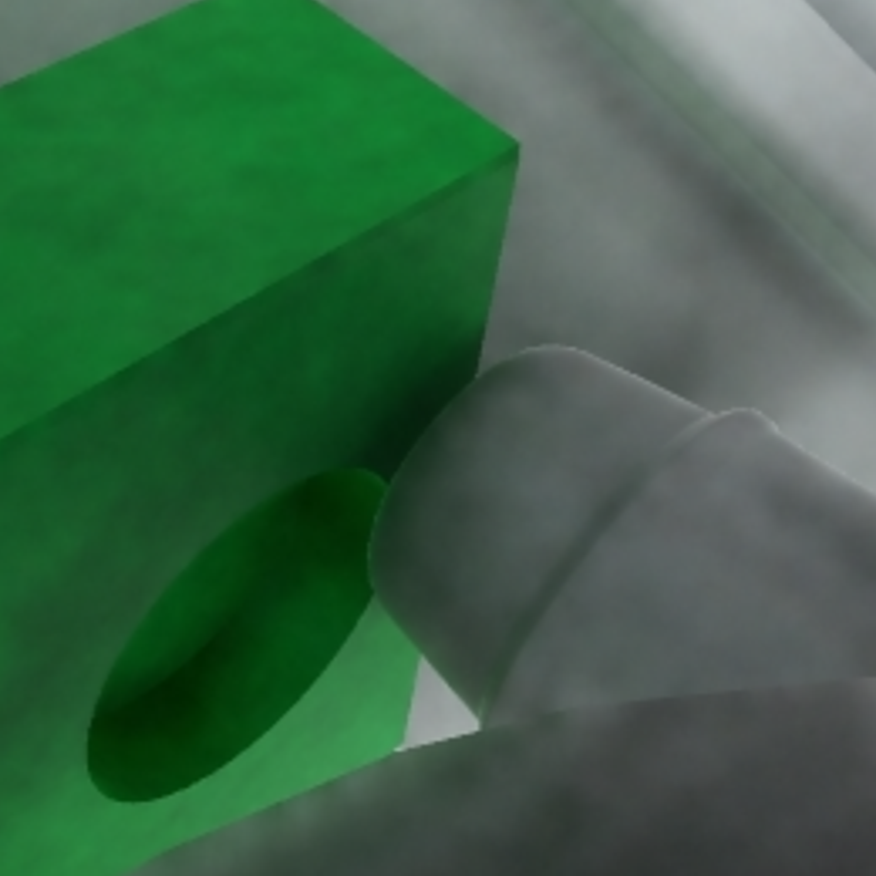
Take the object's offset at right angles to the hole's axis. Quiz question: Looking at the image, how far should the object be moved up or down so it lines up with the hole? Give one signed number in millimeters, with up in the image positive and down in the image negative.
-23.7 mm
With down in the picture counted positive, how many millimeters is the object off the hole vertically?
-23.7 mm
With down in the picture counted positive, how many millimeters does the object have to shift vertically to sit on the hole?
23.7 mm
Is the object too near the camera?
No
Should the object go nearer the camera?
Yes
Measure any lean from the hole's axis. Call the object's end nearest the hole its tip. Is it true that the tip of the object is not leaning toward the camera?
No
